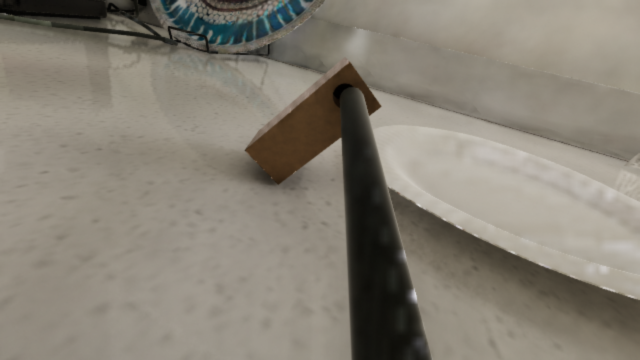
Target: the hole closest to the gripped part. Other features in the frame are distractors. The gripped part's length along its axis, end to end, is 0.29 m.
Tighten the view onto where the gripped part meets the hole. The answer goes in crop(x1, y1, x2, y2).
crop(290, 60, 390, 160)
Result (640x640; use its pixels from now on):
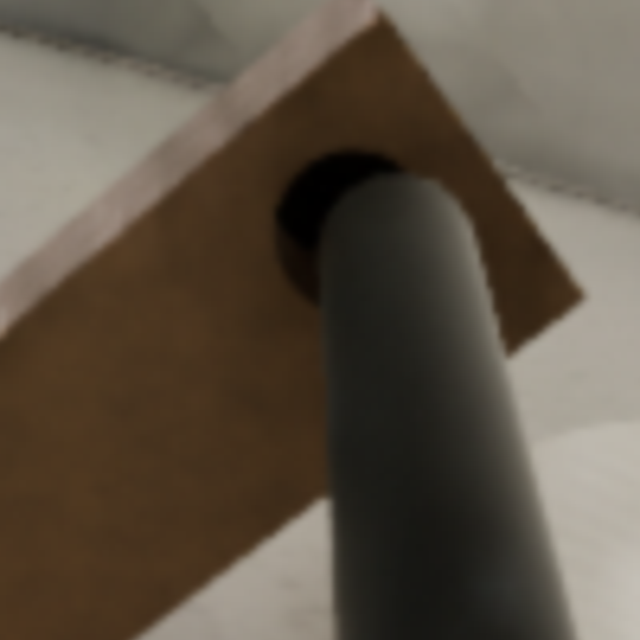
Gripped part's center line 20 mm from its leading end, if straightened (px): [427, 321]
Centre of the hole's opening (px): [353, 234]
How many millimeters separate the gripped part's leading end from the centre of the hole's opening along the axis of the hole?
Can't tell exactly when looking along the axis: probably 6 to 20 mm. A look from the side would help.
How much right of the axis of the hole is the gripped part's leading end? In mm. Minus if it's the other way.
+2.1
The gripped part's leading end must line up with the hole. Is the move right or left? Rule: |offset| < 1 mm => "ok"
Left
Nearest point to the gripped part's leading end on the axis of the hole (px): [362, 261]
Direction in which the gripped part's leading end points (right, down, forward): [0.05, -0.55, 0.83]
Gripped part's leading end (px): [395, 251]
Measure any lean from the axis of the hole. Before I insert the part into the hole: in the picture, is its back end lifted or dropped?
Dropped
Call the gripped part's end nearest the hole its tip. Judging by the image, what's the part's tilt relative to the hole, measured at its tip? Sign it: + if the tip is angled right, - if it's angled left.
2°
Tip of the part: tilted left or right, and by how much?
Right by 2°
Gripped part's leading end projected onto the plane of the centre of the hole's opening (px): [384, 224]
